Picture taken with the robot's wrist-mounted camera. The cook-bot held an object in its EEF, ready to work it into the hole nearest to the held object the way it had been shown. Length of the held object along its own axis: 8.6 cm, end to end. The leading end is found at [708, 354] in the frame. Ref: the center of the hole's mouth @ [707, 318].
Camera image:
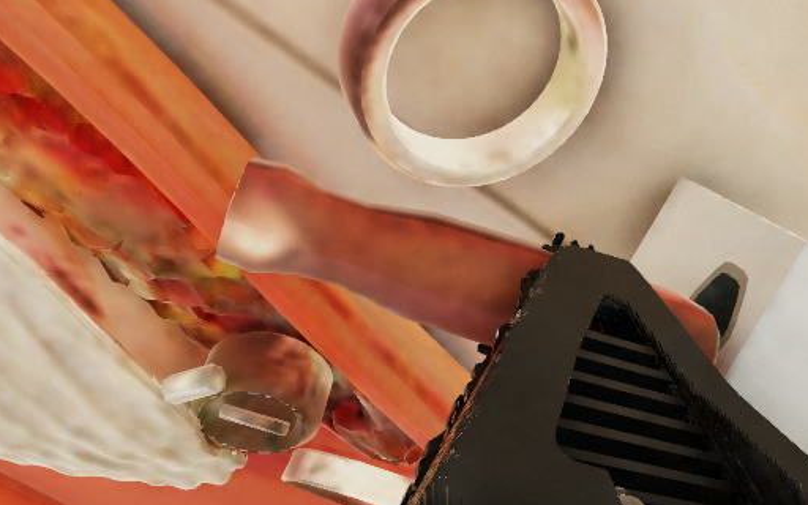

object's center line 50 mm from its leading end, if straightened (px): [473, 230]
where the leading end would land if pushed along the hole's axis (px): [713, 357]

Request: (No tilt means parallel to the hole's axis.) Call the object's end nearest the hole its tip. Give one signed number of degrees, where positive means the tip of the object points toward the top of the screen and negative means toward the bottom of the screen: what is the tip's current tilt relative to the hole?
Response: 9.4

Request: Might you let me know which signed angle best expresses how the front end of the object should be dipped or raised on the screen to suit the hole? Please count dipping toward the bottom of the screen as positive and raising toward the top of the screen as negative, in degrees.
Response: +9.4°

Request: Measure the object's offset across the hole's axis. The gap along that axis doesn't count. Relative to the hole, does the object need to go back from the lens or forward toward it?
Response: Back from the lens, 11 mm.

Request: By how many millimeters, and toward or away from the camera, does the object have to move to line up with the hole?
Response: 11 mm away from the camera.
